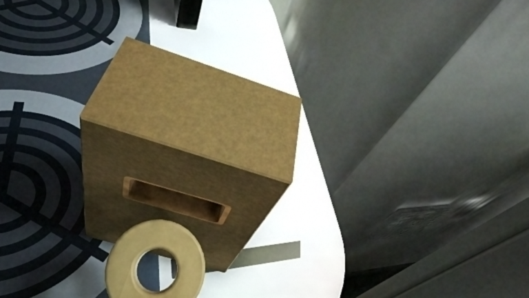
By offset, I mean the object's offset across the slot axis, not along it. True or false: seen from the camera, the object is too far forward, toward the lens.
True

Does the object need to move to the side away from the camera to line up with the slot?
Yes

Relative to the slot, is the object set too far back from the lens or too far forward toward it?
Too far forward toward the lens, 1.5 mm.

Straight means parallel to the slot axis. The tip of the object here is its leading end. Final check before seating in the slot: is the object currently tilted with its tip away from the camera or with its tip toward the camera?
It is tilted with its tip 22° toward the camera.

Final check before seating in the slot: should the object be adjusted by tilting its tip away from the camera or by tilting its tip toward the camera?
It should be adjusted by tilting its tip 22° away from the camera.
